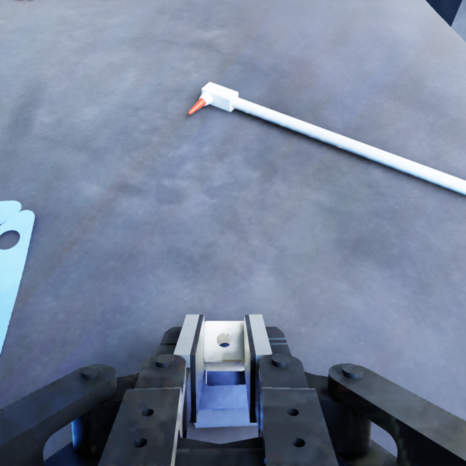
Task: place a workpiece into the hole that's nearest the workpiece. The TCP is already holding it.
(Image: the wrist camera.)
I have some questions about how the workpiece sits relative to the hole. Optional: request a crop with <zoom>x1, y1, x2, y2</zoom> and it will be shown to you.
<zoom>170, 320, 270, 420</zoom>
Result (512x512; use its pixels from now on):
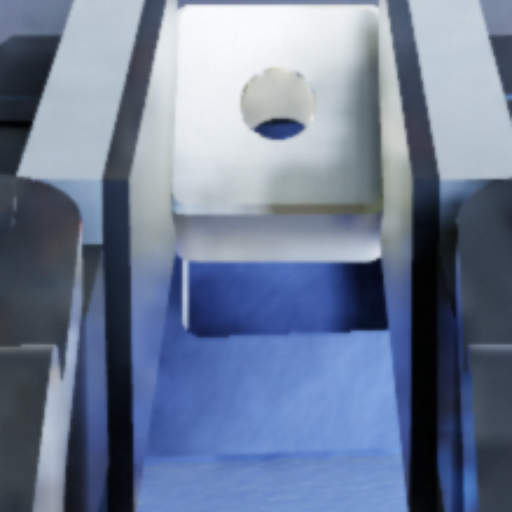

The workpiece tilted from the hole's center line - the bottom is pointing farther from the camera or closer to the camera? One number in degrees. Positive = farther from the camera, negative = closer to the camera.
1

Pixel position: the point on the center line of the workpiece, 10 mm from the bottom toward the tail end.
(278, 113)

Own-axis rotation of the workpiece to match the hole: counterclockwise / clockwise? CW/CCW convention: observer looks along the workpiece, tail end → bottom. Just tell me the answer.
Counterclockwise

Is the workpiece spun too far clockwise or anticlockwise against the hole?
clockwise

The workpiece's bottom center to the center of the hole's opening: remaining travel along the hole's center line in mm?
7 mm

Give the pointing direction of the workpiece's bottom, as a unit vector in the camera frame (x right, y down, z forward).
[0.00, 0.60, 0.80]

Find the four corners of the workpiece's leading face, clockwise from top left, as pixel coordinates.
(181, 62), (382, 62), (386, 264), (172, 264)

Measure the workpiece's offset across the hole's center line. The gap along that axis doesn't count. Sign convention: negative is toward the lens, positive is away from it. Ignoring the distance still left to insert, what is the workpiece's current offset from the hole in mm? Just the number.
3

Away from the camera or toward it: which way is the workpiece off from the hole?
away

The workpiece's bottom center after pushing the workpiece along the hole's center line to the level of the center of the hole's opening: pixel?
(282, 191)

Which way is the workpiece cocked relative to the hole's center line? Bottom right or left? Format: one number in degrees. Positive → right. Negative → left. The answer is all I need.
0

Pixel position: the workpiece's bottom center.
(280, 160)

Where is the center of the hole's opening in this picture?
(289, 225)
